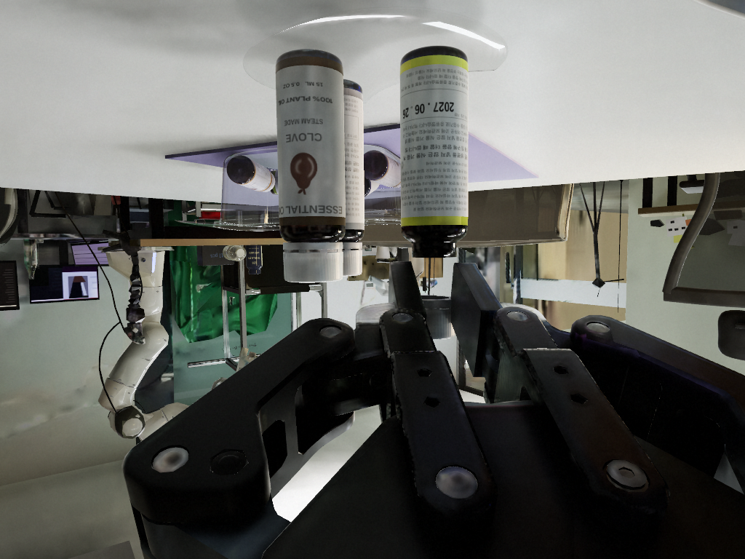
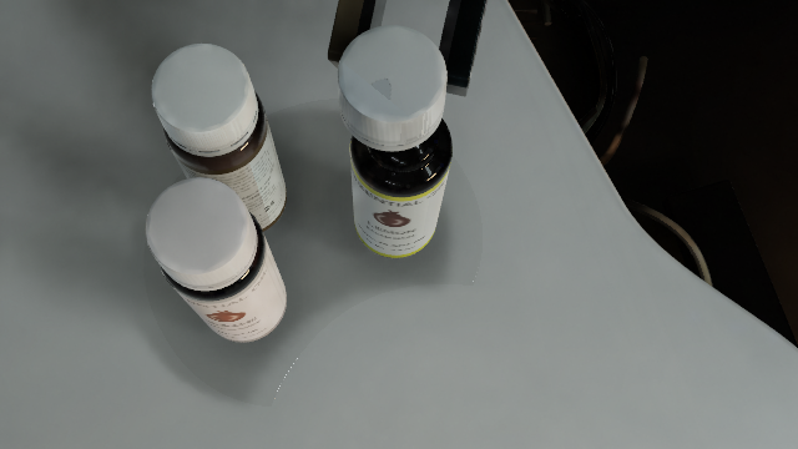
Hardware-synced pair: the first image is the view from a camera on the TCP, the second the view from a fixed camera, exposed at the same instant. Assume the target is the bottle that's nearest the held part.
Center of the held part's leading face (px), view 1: (426, 297)
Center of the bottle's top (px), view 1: (434, 257)
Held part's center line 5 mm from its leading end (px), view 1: (426, 311)
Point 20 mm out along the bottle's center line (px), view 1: (434, 312)
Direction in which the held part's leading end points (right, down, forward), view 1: [0.01, -1.00, -0.05]
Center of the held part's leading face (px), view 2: (391, 103)
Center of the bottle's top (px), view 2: (402, 130)
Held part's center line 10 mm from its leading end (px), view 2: (392, 81)
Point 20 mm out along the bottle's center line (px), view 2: (405, 92)
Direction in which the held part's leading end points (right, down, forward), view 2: [-0.02, 0.31, 0.95]
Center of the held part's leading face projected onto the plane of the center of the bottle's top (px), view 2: (390, 130)
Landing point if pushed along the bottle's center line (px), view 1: (426, 257)
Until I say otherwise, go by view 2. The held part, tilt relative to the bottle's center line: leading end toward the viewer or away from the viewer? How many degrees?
Toward, 2 deg
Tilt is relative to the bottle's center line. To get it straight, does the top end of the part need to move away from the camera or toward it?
Toward
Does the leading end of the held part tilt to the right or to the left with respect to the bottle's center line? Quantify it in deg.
Right, 1 deg
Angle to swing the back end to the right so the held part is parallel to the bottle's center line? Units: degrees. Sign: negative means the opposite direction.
1
